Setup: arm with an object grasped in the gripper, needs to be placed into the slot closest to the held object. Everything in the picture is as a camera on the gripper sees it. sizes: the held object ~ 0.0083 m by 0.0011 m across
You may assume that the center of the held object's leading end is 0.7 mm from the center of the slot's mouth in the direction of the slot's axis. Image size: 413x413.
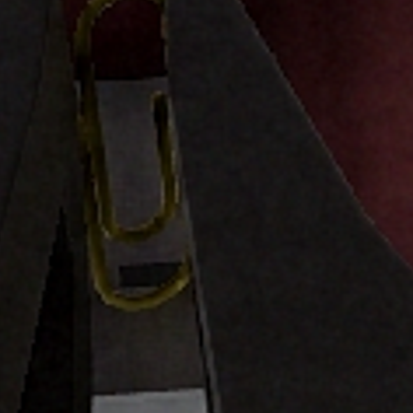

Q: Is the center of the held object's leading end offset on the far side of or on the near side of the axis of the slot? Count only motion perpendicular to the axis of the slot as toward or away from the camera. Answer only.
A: near side

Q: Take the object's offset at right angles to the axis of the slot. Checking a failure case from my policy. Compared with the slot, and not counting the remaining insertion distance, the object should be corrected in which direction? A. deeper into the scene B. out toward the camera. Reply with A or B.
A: A

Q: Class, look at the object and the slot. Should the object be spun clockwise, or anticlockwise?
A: clockwise

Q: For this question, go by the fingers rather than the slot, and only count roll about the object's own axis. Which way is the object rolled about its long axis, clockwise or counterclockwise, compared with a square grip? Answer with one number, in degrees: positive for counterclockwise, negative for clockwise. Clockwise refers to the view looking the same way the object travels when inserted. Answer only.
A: 21.9

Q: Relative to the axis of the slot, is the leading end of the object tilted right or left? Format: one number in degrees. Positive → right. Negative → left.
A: 0.8

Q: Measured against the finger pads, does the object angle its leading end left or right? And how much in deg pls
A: 0.0 deg

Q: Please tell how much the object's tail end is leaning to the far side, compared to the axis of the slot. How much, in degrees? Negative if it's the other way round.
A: 5.3

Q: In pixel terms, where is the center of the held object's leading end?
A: [153, 304]

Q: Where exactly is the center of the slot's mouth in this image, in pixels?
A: [175, 272]

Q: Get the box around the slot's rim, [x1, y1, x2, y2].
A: [113, 257, 237, 288]

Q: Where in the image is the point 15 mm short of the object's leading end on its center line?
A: [133, 154]

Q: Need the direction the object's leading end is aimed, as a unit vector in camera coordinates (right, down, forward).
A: [0.11, 0.81, 0.57]

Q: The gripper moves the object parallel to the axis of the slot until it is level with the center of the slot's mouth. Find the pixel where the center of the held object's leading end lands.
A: [153, 310]

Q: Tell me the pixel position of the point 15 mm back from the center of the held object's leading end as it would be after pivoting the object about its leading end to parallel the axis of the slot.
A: [137, 168]

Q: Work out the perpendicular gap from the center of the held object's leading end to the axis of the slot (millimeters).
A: 3.7
